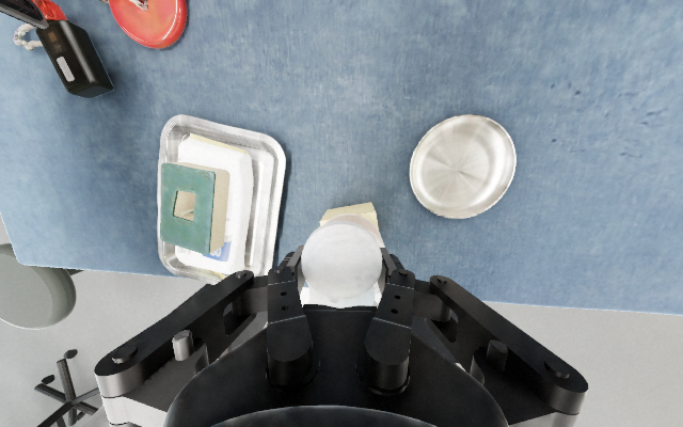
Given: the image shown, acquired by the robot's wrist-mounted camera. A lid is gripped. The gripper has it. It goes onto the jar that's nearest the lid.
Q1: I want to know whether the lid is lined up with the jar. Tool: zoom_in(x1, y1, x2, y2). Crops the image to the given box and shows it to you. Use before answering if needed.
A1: zoom_in(230, 130, 470, 370)
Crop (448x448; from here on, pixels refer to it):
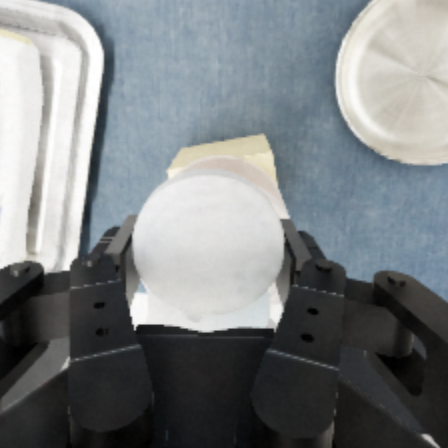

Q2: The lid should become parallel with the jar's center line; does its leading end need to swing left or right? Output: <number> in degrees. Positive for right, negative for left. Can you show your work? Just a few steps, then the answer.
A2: Leading end at (208, 236)
10 mm back along its center line: (208, 249)
If it were straight, that would be at (206, 249)
The difference has a component of 1.6 px right
At about 2.96 px/mm, that's 1.6 / 2.96 = 0.5 mm
Its back end leans asin(0.5 / 10) = 3° that way, so its leading end points left
Answer: 3

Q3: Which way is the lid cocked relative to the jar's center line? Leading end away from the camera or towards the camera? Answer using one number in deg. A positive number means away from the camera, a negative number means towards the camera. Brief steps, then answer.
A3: If it were straight, the lid would be seen about 26° from end-on
It's seen about 25° from end-on
Its back end leans 26 - 25 = 1° towards the camera, so its leading end points away from the camera
Answer: 1

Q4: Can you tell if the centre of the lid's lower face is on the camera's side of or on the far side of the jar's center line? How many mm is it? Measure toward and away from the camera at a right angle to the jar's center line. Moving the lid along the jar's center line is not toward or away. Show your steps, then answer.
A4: Leading end at (208, 236), jar at (208, 305)
Gap along the axis ≈ 2.3 mm
Pushed straight on, it lands at (209, 233)
Its miss has a component of 70.9 px towards the camera
Scale that way ≈ 2.37 px/mm
Offset = 70.9 / 2.37 = 29.9 mm
Answer: 29.9 mm to the camera's side

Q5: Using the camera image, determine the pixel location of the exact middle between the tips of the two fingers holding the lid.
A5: (208, 242)
